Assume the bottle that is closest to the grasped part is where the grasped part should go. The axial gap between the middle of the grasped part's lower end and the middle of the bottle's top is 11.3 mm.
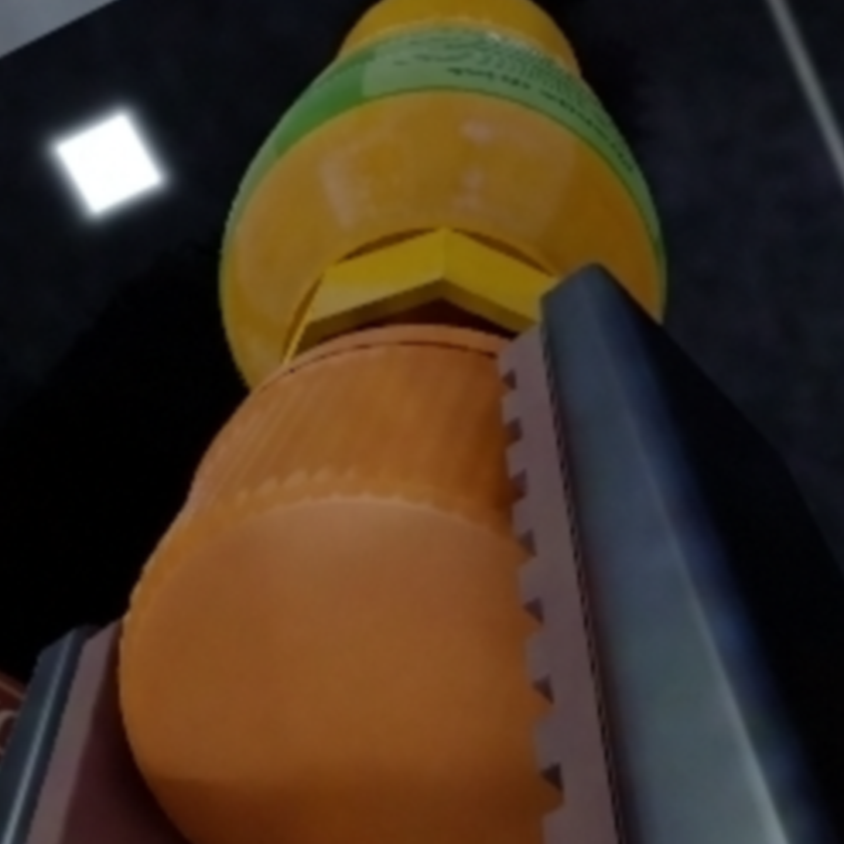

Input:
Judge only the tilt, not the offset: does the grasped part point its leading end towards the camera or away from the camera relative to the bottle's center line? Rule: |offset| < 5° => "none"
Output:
none
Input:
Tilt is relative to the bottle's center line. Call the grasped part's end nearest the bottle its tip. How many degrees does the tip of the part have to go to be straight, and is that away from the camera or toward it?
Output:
3°, away from the camera
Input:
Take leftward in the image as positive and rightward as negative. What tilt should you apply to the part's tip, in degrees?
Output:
8°
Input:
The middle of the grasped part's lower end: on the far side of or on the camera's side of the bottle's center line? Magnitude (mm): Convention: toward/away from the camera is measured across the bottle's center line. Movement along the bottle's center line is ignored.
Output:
1.8 mm to the far side
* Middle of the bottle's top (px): (432, 450)
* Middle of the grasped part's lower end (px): (436, 549)
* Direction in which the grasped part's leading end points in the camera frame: [0.12, -0.29, 0.95]
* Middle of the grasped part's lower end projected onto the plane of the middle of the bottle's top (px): (440, 472)
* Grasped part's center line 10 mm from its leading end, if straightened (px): (431, 637)
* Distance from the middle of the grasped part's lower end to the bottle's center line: 1.9 mm
